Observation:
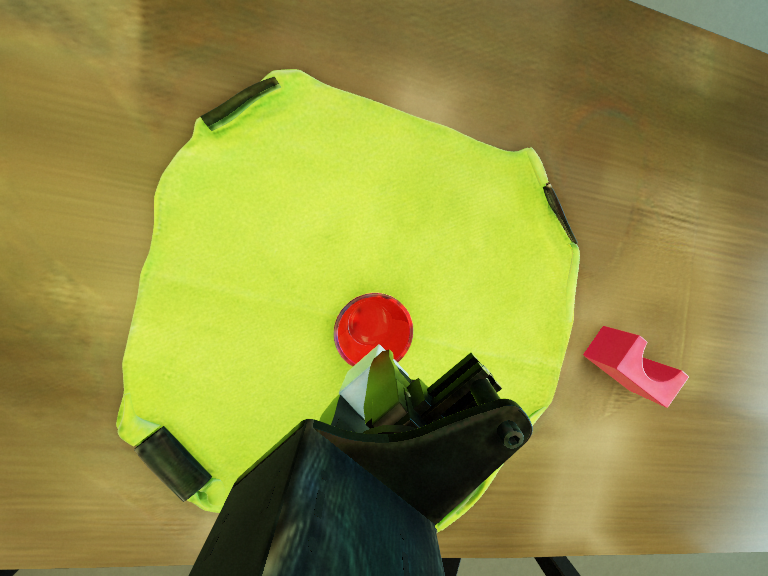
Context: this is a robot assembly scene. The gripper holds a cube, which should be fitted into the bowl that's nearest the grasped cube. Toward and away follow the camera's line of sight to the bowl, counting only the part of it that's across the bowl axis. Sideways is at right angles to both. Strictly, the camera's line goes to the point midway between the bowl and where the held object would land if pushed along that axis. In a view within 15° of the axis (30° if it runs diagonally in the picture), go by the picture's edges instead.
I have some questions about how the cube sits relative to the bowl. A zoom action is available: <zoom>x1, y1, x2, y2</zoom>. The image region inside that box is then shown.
<zoom>230, 230, 470, 470</zoom>
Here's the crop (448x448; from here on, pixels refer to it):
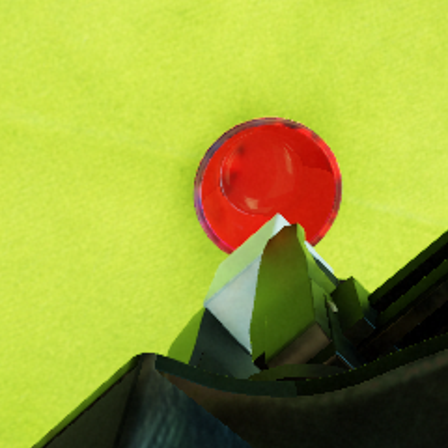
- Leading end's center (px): (275, 266)
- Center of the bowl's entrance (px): (269, 192)
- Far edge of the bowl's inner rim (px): (293, 251)
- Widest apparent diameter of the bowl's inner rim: 136 px
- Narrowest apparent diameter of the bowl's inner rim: 129 px
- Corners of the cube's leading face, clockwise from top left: (218, 264), (279, 211), (334, 269), (272, 320)
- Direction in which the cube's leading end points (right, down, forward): [0.06, -0.15, 0.99]
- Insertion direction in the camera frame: [-0.16, -0.11, 0.98]
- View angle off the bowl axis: 17.0 deg
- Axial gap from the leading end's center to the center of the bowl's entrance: 15.9 mm
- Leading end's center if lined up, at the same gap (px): (276, 207)
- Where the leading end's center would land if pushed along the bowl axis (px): (268, 246)

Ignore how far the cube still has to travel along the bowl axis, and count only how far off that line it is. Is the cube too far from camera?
Yes

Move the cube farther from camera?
No

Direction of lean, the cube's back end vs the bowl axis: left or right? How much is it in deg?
Left, 12.8 deg

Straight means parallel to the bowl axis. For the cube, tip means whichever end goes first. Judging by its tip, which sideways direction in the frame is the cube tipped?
Right
